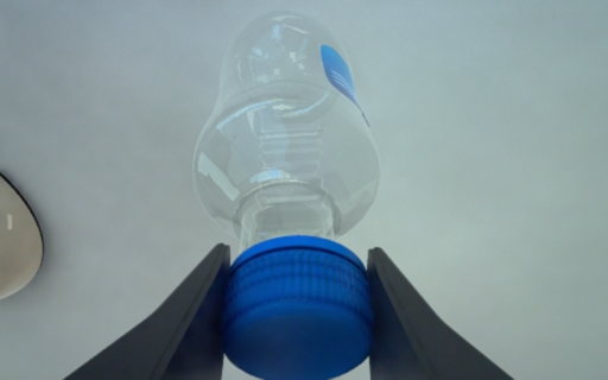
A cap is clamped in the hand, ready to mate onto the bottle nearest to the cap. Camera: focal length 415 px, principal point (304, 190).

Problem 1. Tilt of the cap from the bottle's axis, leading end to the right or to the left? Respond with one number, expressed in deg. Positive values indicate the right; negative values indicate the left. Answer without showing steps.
0
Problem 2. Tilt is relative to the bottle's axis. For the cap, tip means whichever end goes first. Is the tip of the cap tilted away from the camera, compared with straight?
No
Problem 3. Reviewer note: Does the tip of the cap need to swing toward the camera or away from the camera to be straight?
The tip needs to swing 3° away from the camera.
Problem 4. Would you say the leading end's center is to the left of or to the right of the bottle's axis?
Right
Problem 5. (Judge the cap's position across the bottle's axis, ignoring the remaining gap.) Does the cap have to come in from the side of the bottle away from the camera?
No
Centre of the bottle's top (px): (287, 265)
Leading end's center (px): (297, 282)
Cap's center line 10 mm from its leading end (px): (298, 321)
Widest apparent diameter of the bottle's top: 99 px
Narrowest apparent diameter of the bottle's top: 67 px
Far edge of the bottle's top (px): (288, 296)
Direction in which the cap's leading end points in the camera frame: [-0.02, -0.65, 0.76]
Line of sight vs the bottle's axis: 48 degrees
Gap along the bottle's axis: 13.6 mm
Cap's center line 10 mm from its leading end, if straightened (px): (298, 320)
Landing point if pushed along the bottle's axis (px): (296, 240)
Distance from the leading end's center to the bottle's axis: 9.5 mm
